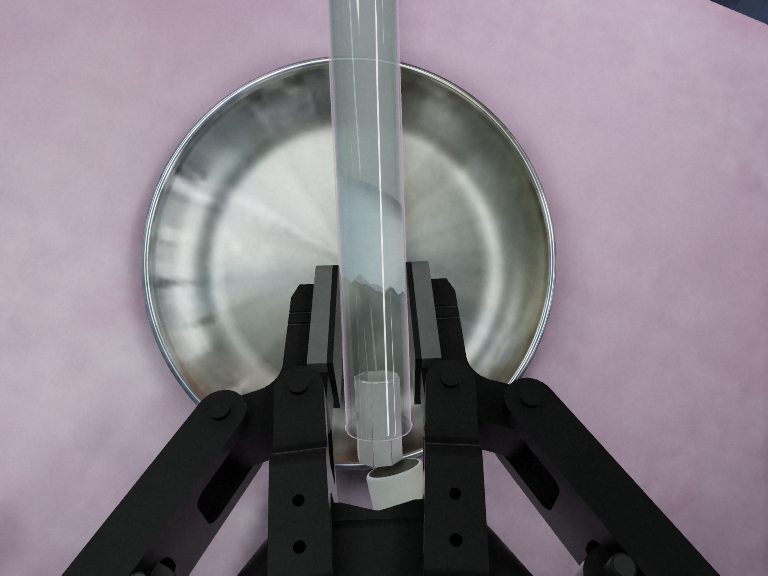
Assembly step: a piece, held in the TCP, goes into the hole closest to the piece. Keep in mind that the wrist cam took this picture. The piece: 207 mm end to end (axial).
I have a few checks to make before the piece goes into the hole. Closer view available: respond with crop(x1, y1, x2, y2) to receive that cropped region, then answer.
crop(270, 320, 480, 530)
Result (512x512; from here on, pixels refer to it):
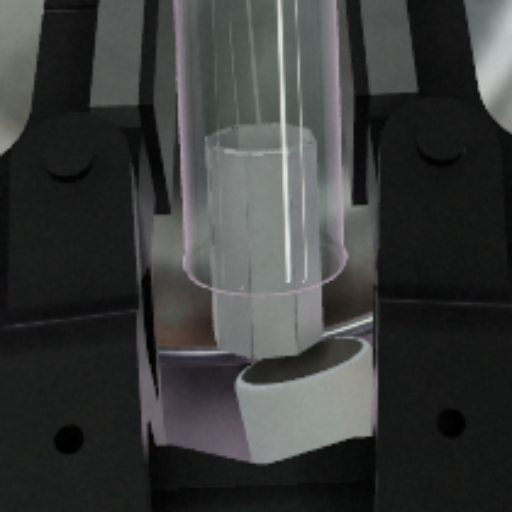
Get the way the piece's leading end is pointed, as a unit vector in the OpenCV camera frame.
[0.04, 0.99, 0.14]
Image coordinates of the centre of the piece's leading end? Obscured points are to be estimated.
(268, 334)
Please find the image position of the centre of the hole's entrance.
(302, 360)
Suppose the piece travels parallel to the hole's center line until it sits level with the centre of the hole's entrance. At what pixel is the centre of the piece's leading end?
(275, 363)
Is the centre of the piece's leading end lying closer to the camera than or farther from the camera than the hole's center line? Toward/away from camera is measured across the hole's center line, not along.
farther
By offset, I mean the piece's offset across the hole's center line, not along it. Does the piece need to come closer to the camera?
Yes.
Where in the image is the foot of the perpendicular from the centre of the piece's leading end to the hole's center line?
(294, 331)
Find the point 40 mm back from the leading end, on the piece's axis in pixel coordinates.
(256, 30)
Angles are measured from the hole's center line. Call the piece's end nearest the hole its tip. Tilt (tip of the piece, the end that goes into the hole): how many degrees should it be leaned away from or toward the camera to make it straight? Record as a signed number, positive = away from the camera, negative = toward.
-12°
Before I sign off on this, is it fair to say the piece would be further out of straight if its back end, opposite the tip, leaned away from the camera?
No
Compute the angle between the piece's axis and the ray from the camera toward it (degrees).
66°
